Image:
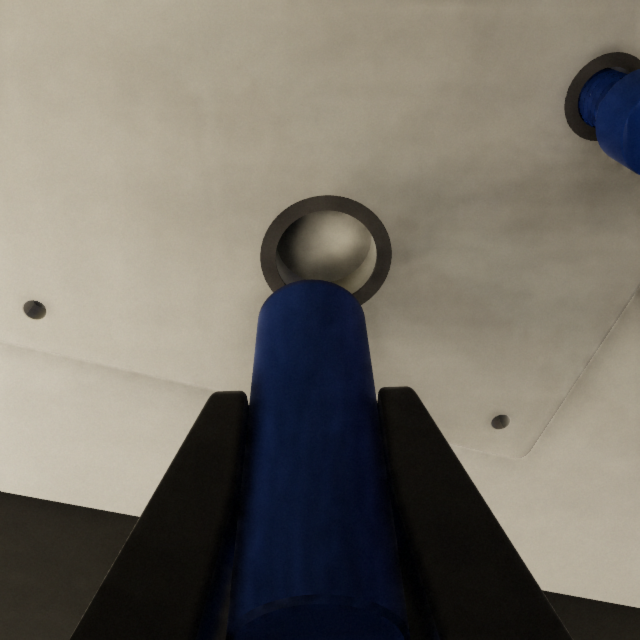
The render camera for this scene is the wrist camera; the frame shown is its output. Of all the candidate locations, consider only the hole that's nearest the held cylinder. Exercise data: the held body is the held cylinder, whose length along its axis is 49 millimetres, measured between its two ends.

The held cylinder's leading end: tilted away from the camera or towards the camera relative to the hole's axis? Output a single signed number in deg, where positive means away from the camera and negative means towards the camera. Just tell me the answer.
-5

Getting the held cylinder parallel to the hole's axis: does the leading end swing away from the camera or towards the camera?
Away

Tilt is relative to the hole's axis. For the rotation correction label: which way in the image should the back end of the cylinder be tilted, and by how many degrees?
Right, 2°

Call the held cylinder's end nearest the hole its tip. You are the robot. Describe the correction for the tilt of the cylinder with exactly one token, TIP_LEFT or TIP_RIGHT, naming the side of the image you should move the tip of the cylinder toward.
TIP_LEFT

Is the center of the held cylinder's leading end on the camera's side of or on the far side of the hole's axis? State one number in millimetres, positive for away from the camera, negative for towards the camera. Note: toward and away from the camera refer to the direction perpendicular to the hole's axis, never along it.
4.3

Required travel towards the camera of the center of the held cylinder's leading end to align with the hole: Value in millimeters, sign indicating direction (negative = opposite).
4.3

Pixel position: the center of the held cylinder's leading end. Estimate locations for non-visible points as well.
(311, 323)

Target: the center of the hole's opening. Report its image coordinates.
(326, 258)

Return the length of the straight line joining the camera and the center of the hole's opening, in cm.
10.3 cm

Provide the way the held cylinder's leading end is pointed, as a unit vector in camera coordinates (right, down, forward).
[-0.02, -0.59, 0.81]

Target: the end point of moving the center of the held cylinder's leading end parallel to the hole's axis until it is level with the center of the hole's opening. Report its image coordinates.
(308, 283)

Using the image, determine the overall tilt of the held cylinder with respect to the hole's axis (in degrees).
5
